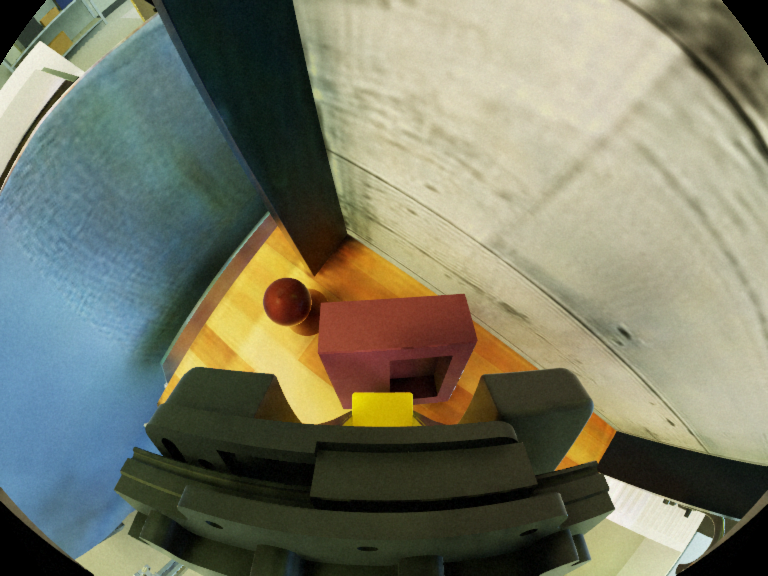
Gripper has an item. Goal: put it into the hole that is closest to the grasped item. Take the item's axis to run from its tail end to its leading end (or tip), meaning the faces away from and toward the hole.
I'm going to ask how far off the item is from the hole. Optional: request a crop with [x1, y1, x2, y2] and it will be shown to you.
[260, 280, 490, 510]
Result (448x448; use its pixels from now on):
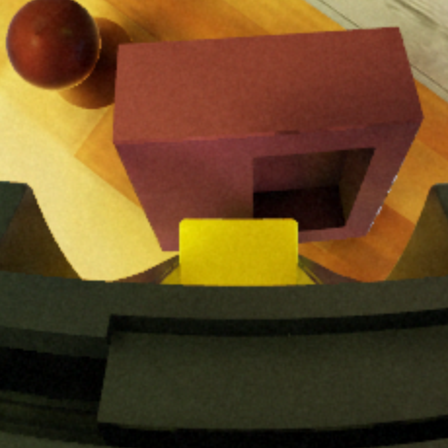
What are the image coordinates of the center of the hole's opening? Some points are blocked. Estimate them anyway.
[306, 198]
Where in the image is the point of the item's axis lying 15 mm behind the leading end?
[239, 281]
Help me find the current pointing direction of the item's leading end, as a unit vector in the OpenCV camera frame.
[0.00, -0.90, 0.45]
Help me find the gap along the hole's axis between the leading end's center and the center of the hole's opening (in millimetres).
10.6 mm
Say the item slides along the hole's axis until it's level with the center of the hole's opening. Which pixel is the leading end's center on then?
[237, 198]
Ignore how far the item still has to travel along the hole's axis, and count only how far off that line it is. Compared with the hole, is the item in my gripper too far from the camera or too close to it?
It's too close to the camera.
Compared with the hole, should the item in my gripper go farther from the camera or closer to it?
It should go farther from the camera.
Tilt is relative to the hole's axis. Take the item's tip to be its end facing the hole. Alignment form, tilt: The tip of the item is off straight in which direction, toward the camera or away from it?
The tip is off straight by 13.0° toward the camera.
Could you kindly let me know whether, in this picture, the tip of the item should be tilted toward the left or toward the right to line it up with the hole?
The tip should be tilted toward the left.
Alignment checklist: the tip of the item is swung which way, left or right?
right
